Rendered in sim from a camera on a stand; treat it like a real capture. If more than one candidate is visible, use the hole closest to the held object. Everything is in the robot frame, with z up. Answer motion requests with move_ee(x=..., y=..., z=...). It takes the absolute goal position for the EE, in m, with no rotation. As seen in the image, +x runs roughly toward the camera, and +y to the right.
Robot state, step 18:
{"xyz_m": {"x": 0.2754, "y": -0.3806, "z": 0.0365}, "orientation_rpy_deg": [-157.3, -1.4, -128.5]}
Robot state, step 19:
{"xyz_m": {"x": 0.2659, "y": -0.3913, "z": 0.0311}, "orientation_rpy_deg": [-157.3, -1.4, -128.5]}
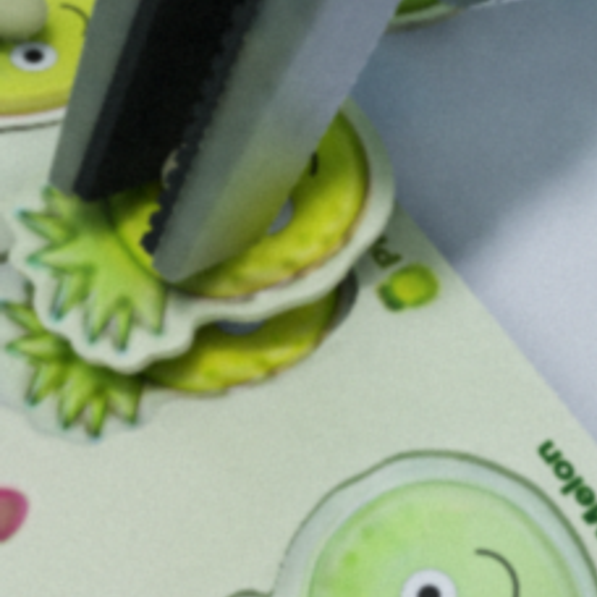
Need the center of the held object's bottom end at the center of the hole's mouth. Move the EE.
move_ee(x=0.2734, y=-0.3965, z=0.0168)
